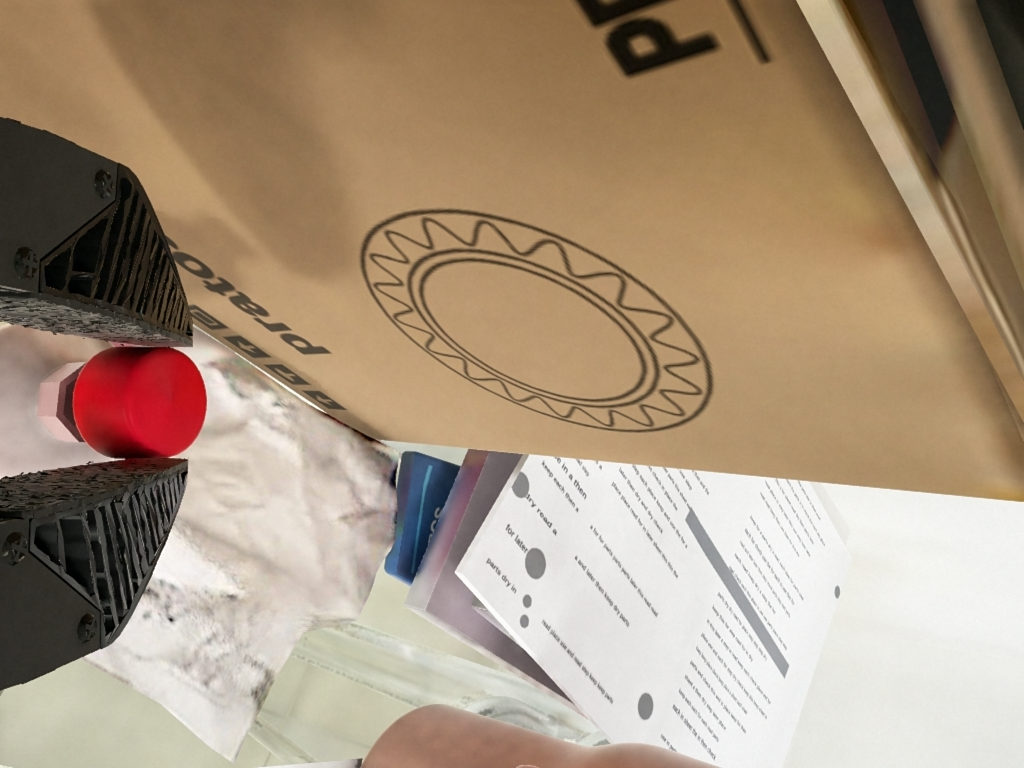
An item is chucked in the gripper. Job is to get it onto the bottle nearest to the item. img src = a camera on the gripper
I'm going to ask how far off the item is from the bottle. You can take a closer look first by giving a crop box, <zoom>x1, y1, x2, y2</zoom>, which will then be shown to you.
<zoom>0, 270, 210, 480</zoom>
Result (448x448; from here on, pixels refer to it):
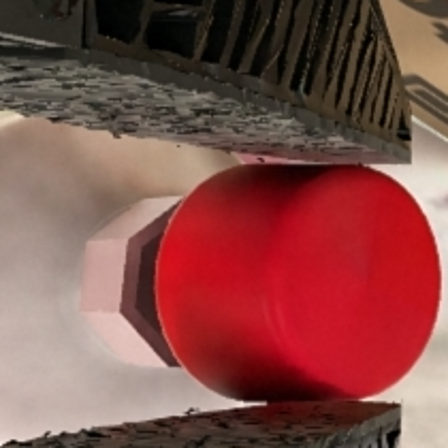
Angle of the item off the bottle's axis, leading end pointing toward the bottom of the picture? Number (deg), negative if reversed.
1
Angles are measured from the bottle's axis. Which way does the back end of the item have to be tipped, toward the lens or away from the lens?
Toward the lens
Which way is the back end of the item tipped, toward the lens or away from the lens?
Away from the lens
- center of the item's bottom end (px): [246, 282]
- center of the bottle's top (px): [214, 282]
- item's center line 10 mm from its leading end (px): [323, 282]
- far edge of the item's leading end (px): [335, 285]
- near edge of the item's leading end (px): [146, 280]
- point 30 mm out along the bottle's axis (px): [344, 285]
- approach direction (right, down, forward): [-0.72, 0.01, 0.69]
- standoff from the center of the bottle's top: 7.3 mm
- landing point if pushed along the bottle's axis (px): [217, 282]
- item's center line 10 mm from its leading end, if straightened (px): [288, 283]
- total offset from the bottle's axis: 0.3 mm
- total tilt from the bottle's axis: 22°
